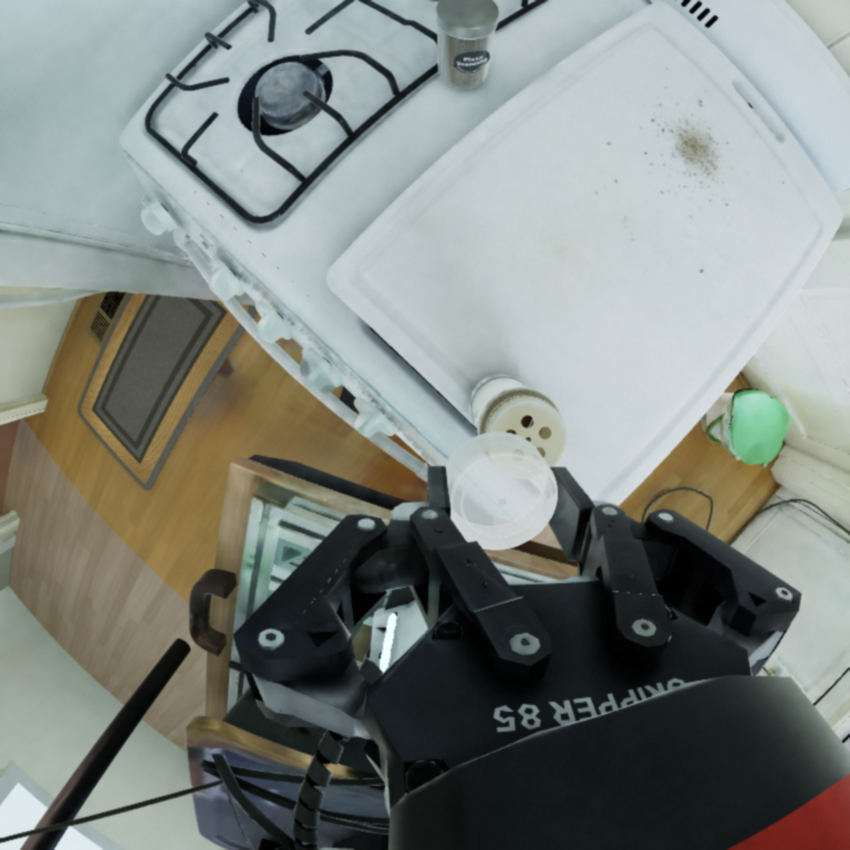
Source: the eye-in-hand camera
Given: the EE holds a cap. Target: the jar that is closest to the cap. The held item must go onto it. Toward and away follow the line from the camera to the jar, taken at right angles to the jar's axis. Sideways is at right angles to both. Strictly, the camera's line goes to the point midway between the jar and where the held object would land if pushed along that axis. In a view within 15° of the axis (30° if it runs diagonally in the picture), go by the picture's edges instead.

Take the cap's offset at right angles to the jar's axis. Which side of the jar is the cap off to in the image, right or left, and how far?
Left, 21.9 mm

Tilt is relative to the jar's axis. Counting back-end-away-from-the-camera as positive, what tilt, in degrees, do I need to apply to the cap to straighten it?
-6.3 degrees
